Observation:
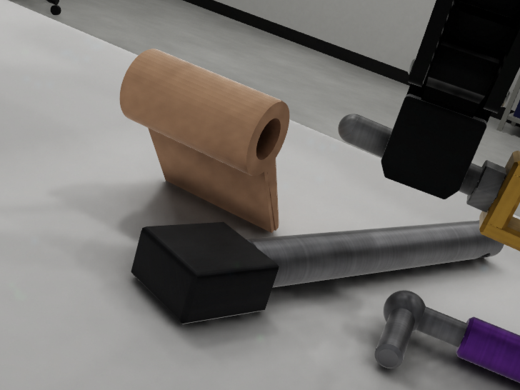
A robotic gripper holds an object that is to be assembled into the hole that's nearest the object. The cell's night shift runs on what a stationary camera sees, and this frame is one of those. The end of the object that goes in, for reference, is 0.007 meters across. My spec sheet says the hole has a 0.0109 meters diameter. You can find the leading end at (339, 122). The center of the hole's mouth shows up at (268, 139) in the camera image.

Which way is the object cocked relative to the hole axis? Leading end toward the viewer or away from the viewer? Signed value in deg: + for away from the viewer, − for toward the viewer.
-14
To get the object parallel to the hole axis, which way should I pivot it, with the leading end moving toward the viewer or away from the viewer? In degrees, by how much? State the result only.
14° away
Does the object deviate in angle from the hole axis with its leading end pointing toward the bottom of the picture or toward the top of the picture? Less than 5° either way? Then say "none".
none
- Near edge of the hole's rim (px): (259, 136)
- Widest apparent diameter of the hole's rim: 45 px
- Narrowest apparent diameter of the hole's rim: 18 px
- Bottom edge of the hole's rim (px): (259, 159)
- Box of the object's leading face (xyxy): [334, 111, 344, 134]
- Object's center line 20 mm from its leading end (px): (418, 157)
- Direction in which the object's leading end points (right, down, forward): [-0.90, -0.41, 0.17]
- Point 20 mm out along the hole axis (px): (340, 170)
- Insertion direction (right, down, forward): [-0.83, -0.40, 0.40]
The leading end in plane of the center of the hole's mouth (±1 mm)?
No
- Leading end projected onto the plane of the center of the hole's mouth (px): (285, 100)
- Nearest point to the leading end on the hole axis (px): (321, 162)
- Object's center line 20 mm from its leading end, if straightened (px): (417, 154)
